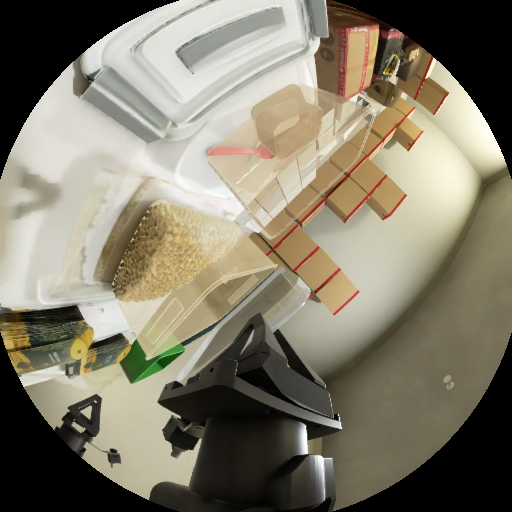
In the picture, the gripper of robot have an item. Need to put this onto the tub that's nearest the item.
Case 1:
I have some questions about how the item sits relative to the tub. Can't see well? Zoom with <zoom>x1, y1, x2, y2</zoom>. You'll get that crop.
<zoom>70, 140, 330, 400</zoom>
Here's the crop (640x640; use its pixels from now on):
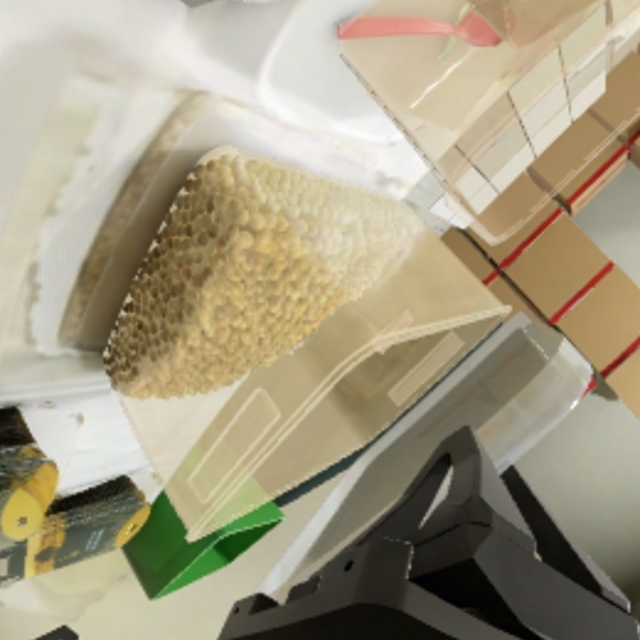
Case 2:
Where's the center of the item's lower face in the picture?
[412, 430]
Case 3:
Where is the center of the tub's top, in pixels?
[369, 417]
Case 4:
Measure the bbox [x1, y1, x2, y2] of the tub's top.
[179, 305, 517, 549]
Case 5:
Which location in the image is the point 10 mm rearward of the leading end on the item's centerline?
[423, 441]
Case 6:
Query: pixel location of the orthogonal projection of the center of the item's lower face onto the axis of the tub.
[394, 447]
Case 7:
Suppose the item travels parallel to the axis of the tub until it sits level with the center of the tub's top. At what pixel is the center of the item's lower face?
[385, 398]
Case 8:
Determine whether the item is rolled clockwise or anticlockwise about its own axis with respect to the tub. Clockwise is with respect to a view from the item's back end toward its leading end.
clockwise
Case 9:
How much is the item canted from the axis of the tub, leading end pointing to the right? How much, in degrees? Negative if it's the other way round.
-5
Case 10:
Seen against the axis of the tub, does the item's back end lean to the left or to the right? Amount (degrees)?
5° right
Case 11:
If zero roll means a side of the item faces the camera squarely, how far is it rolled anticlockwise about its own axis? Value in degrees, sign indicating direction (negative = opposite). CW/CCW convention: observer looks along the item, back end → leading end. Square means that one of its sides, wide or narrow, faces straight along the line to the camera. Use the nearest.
+19
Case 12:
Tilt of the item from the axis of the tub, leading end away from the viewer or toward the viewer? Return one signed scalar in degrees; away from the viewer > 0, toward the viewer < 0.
-9
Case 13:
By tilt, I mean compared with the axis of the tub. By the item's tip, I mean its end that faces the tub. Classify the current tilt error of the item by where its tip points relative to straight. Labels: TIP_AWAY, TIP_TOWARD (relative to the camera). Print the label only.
TIP_TOWARD
